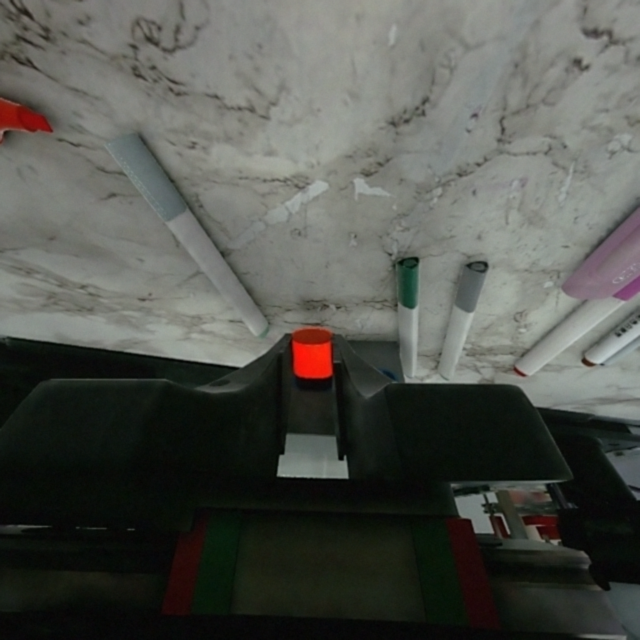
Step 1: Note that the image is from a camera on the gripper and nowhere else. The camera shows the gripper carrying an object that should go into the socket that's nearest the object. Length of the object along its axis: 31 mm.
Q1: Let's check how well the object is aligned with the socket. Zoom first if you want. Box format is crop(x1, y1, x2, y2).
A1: crop(280, 320, 380, 420)
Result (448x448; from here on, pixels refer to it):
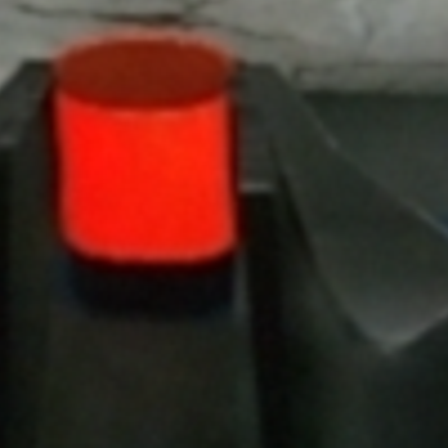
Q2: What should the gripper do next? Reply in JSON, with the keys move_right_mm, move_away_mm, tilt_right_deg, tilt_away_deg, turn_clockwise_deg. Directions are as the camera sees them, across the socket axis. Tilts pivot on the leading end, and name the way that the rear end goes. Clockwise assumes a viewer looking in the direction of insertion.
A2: {"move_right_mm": -0.3, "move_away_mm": -3.5, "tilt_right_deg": -1, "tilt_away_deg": -7, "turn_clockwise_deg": 0}
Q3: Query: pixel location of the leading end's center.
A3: [153, 214]
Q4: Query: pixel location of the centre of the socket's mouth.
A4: [155, 263]
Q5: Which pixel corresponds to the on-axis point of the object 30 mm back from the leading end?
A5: [143, 74]
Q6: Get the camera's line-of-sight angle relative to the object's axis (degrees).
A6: 38 deg
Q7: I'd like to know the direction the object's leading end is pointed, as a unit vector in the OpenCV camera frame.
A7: [0.03, 0.76, 0.65]
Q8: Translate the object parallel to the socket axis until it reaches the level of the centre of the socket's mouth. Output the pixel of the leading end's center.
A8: [155, 243]
